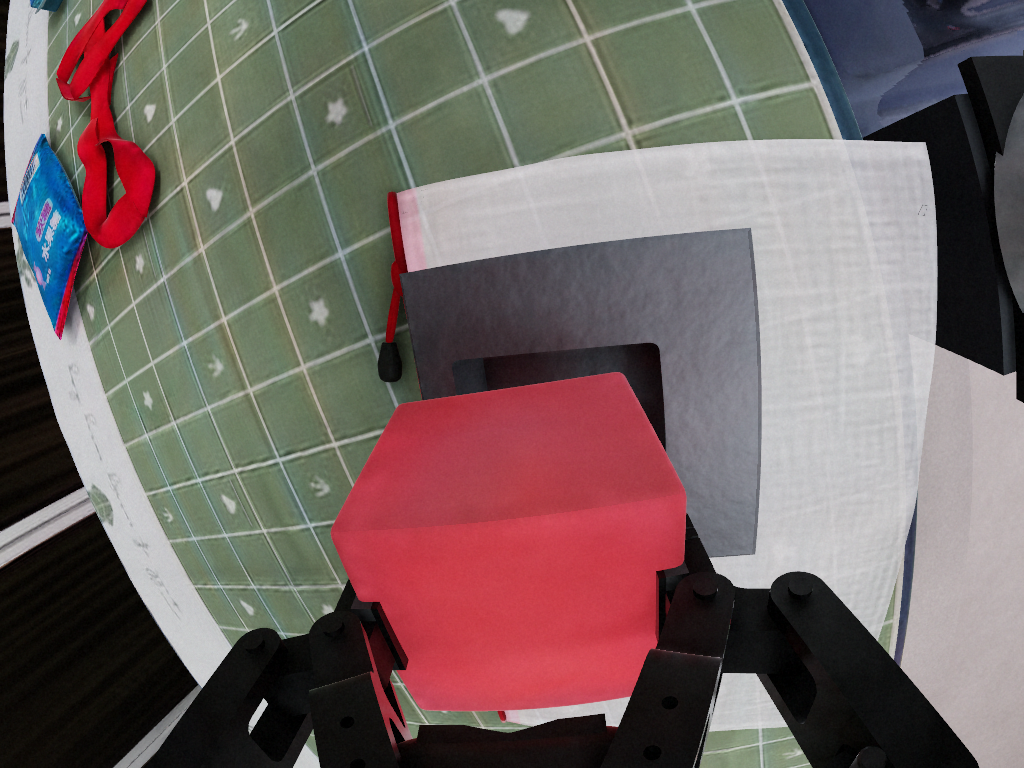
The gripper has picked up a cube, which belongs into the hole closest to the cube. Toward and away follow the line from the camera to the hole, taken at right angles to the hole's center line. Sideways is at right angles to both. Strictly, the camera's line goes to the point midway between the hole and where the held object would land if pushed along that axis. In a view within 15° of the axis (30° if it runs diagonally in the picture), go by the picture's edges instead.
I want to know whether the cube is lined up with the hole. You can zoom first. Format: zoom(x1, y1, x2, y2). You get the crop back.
zoom(330, 310, 760, 740)
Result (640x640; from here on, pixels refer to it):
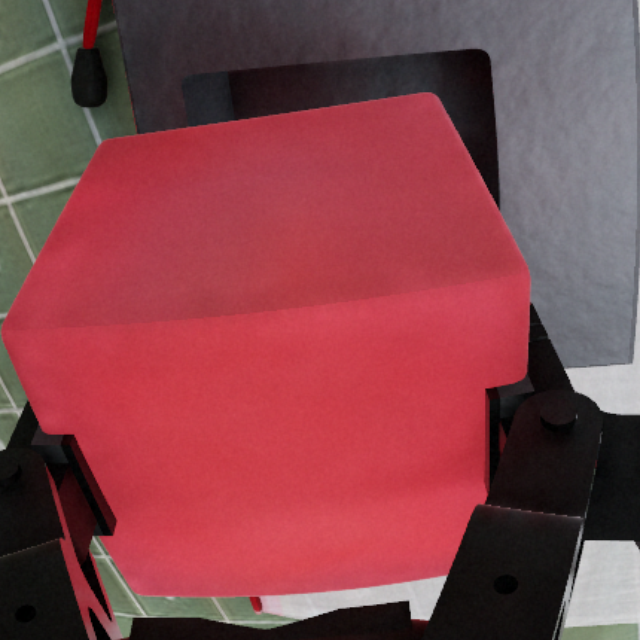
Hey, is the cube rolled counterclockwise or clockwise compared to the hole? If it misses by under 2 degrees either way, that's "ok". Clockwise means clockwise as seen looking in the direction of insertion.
ok
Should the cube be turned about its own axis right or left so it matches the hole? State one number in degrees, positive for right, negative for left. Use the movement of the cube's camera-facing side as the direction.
0
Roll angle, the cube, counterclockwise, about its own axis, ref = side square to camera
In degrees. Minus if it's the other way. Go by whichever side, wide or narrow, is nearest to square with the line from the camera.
+8
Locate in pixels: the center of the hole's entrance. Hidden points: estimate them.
[346, 207]
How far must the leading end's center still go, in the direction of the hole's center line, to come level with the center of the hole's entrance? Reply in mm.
25.8 mm
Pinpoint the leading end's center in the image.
[289, 253]
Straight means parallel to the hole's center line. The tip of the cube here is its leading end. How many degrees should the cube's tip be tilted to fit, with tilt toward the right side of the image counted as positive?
15°
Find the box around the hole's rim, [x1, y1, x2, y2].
[178, 46, 504, 332]
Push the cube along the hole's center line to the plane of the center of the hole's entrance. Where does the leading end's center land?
[313, 209]
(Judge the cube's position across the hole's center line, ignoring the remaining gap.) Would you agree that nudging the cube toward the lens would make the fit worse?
No
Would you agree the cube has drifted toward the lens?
No
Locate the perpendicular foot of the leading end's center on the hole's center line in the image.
[326, 252]
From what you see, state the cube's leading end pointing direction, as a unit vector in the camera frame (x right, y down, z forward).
[0.02, -0.38, 0.93]
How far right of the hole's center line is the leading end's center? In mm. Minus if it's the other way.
-7.2
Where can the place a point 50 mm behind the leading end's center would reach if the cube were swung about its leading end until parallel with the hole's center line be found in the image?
[217, 381]
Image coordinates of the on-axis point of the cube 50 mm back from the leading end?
[290, 411]
